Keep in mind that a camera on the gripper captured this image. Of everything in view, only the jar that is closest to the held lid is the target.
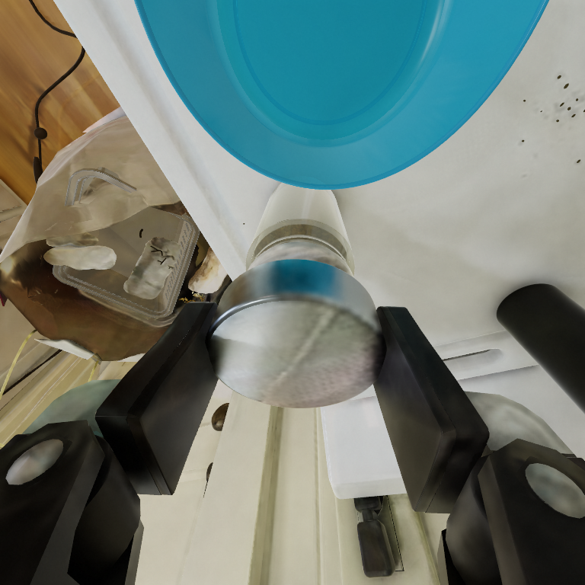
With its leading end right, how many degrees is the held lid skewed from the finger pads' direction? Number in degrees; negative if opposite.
0
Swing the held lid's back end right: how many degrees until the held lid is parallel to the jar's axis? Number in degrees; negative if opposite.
0
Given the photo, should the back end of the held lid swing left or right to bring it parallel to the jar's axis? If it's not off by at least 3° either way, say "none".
none
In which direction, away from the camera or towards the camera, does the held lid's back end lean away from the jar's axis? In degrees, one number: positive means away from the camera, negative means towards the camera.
+4
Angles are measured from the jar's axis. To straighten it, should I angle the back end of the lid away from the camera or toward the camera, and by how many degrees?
Toward the camera, 4 degrees
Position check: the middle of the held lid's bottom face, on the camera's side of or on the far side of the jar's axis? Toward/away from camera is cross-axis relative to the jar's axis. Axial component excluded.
camera's side
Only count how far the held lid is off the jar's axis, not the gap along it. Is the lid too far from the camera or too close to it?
Too close to the camera, by 1.8 mm.
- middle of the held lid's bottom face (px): (296,324)
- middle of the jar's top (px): (298,302)
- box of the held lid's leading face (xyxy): [219, 257, 376, 369]
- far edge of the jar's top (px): (296,343)
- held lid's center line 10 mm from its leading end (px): (295,352)
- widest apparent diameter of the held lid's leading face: 157 px
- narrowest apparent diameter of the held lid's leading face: 112 px
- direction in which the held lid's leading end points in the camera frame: [0.05, -0.63, 0.77]
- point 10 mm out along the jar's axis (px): (297,322)
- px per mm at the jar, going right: 3.0
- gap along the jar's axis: 12.7 mm
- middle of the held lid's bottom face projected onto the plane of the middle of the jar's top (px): (297,297)
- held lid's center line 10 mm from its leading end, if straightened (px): (295,350)
